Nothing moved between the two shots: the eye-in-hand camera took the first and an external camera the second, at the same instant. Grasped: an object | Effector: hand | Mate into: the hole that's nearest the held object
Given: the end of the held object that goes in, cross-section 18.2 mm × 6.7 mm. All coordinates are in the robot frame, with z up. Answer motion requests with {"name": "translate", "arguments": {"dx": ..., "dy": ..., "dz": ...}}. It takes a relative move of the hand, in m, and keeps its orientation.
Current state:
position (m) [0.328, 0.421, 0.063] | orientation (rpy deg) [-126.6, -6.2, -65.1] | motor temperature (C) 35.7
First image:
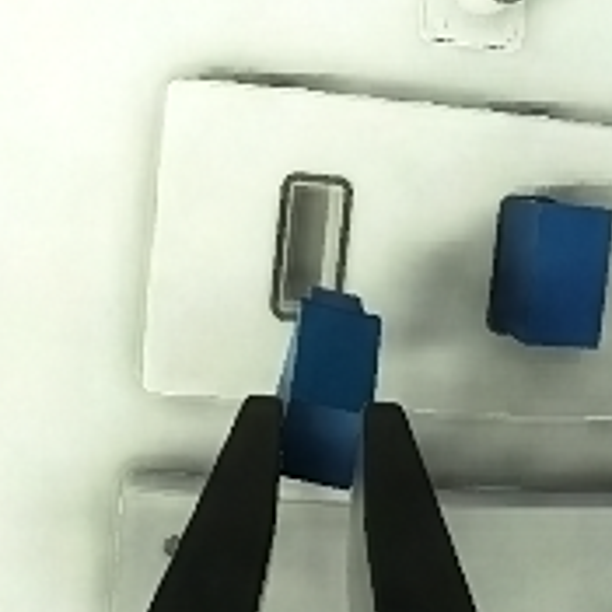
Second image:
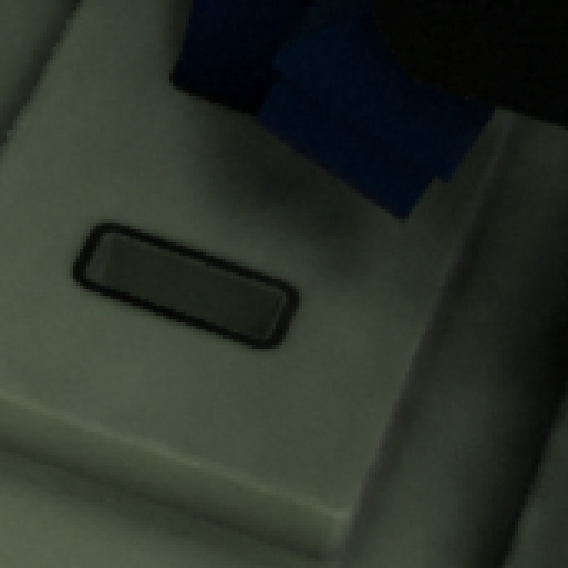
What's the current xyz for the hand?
[0.328, 0.421, 0.063]
